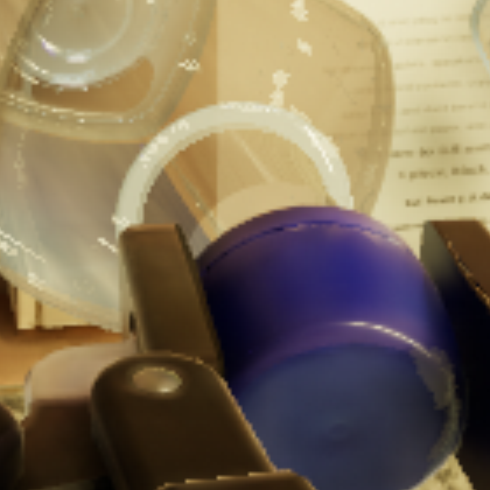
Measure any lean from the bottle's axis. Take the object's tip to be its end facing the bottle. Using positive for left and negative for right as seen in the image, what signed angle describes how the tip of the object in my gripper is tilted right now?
-3.8°
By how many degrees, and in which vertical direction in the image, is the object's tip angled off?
15.4° up
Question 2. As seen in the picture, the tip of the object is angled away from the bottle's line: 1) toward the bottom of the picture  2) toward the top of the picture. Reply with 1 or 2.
2
